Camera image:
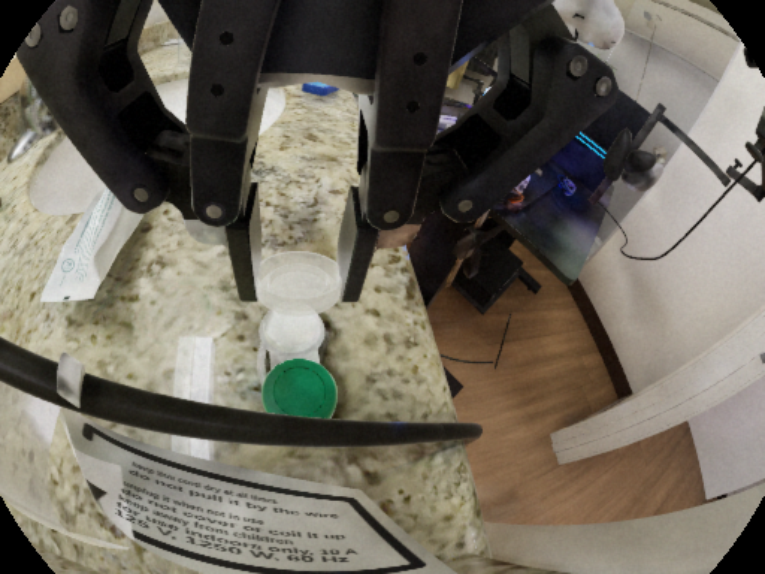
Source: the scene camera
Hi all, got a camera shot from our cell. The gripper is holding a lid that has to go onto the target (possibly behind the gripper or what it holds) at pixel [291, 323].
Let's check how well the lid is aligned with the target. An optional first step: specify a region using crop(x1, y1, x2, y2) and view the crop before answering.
crop(200, 220, 400, 420)
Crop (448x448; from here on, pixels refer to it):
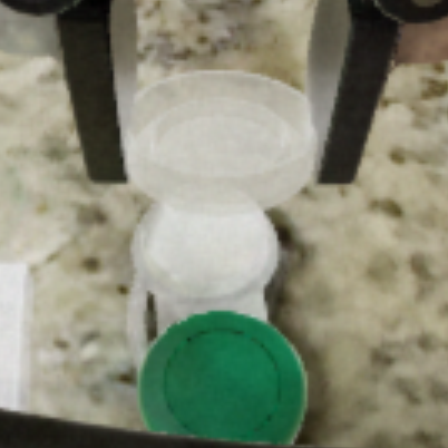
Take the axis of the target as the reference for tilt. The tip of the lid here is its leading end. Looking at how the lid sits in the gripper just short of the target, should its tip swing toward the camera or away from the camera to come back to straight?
Its tip should swing 20° away from the camera.
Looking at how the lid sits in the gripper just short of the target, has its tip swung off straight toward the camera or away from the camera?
Its tip has swung 20° toward the camera.
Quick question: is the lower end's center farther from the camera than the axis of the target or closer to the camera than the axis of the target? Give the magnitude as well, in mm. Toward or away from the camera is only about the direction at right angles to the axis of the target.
Closer, 5 mm
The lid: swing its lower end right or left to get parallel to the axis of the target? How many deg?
0 degrees
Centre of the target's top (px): (205, 231)
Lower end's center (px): (220, 154)
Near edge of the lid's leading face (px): (219, 216)
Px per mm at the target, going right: 4.7
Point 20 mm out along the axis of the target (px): (205, 178)
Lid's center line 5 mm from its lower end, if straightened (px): (221, 135)
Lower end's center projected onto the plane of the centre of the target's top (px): (217, 252)
